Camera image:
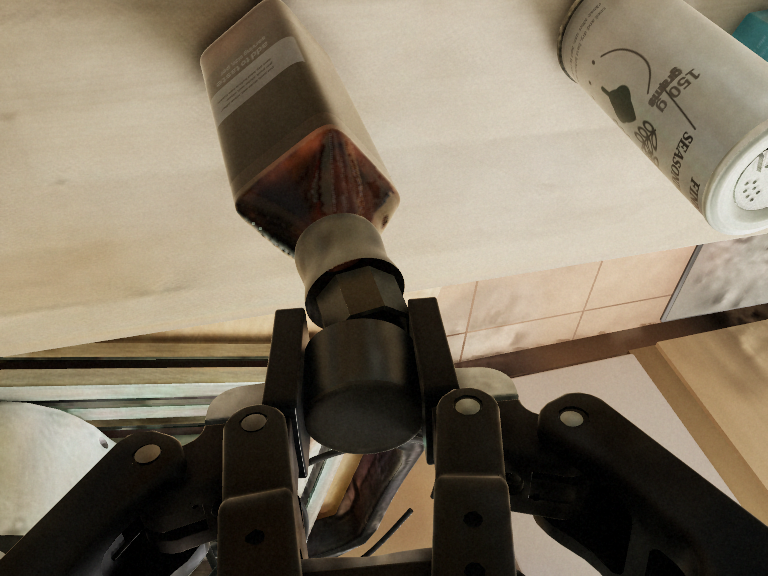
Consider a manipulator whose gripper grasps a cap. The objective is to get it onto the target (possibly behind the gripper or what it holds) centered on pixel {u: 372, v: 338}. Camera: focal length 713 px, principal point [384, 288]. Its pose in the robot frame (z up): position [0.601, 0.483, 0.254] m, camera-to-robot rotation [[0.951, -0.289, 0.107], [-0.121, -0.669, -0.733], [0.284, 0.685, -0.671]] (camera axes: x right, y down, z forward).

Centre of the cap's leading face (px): [360, 357]
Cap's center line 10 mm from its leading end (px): [362, 391]
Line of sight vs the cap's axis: 50 deg
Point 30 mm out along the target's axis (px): [409, 439]
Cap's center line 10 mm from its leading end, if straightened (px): [372, 390]
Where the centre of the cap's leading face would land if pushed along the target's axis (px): [353, 337]
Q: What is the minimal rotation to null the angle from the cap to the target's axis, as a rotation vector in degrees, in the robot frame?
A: [2, 12, 0]
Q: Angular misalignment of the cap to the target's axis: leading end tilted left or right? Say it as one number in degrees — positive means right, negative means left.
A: +12
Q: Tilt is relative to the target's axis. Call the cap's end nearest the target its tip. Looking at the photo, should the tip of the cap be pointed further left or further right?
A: It should be pointed further left.
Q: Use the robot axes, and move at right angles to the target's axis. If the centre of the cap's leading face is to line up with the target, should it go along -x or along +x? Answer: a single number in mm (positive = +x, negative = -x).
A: +4
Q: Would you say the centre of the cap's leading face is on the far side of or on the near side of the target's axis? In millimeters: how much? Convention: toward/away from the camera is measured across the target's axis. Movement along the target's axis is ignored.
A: Near side, 3 mm
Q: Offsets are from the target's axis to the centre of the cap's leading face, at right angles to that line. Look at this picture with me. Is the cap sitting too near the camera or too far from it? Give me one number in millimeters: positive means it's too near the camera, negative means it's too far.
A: +3 mm
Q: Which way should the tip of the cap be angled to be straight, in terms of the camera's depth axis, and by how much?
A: Toward the camera, 3°
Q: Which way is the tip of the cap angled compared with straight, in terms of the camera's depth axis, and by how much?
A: Away from the camera, 3°
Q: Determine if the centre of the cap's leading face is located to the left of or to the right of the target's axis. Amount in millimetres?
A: Left, 4 mm
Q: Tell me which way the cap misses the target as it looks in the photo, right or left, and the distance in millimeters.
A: Left, 4 millimeters
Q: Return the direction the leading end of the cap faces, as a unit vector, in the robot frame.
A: [0.21, -0.04, -0.98]
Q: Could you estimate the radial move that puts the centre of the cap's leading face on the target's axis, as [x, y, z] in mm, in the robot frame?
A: [4.3, -2.5, 0.0]
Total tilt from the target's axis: 12 deg
